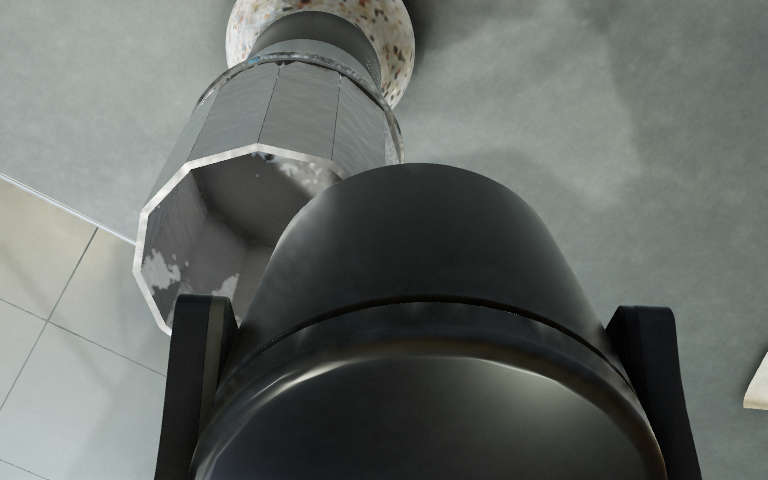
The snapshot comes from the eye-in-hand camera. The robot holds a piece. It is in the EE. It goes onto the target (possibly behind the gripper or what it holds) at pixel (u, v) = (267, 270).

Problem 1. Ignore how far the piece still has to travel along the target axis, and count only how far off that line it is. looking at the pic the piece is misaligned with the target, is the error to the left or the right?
to the right
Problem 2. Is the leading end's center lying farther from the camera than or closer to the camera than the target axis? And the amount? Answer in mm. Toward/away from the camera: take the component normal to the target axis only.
4 mm closer
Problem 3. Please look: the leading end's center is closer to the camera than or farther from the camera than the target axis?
closer
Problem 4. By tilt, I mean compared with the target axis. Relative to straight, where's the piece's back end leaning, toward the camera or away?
It's leaning away from the camera.
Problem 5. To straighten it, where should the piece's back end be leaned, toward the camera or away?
It should be leaned toward the camera.
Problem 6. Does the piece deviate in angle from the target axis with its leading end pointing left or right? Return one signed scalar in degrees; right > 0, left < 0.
-1
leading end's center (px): (414, 291)
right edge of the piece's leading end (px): (559, 302)
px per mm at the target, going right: 5.5
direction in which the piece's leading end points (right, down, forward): [-0.01, -0.52, 0.85]
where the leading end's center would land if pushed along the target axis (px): (413, 260)
